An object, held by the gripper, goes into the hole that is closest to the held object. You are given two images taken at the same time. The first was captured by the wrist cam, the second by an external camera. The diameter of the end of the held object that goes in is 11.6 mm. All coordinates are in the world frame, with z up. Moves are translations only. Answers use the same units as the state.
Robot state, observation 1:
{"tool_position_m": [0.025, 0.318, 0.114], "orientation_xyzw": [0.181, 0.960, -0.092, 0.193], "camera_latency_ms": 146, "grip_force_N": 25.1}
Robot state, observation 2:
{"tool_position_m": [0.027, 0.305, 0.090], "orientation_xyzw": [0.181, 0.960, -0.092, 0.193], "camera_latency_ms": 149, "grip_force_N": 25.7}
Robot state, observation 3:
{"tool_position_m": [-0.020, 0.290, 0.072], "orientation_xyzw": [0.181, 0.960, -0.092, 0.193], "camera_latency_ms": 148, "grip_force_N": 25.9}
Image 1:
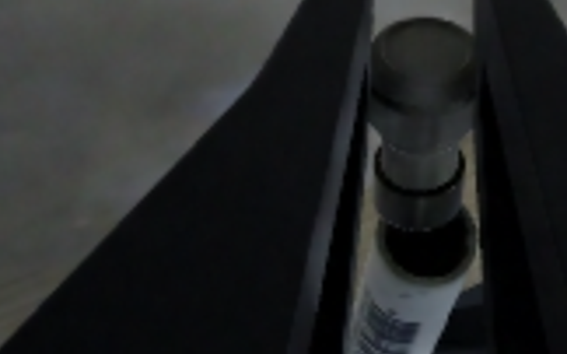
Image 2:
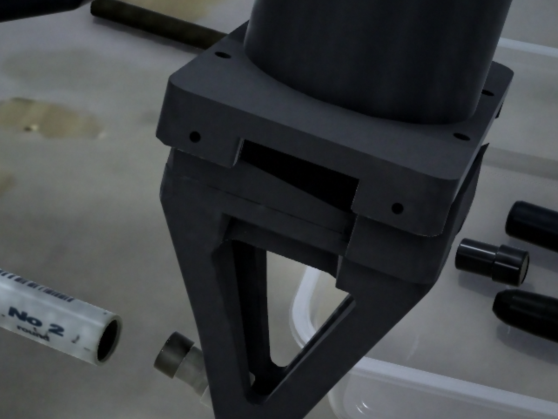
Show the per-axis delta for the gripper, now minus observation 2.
[-0.047, -0.015, -0.018]
